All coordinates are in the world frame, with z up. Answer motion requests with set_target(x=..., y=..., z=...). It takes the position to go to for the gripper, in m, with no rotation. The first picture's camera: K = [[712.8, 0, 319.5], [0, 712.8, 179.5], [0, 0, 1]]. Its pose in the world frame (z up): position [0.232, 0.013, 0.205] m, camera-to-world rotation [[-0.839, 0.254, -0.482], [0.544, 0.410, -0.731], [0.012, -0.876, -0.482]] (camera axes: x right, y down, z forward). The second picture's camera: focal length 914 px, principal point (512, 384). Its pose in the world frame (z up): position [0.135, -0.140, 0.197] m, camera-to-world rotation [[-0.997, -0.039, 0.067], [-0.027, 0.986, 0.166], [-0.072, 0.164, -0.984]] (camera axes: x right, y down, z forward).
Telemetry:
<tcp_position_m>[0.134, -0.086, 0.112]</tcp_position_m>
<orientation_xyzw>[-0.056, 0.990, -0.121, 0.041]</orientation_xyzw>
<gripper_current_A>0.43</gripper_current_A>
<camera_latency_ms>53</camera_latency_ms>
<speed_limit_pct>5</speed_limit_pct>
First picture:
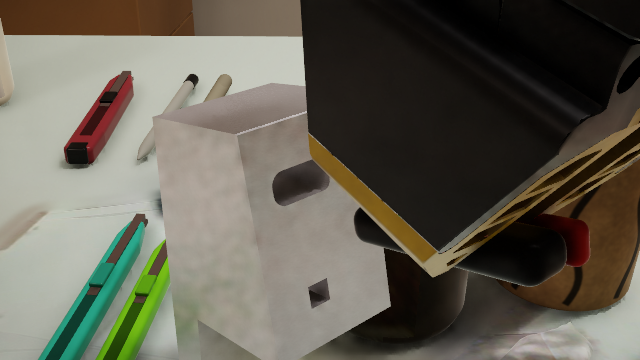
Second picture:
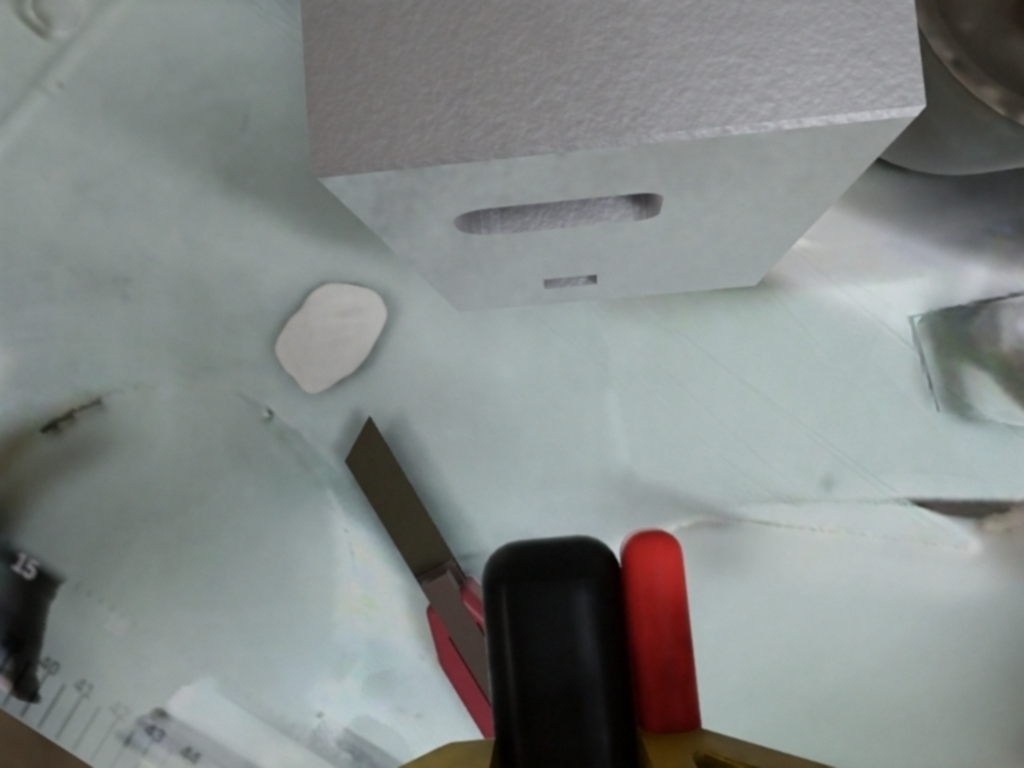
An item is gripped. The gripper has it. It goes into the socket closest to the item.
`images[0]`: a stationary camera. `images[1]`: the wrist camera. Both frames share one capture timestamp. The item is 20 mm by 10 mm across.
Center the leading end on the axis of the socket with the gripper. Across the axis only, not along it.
set_target(x=0.134, y=-0.087, z=0.115)
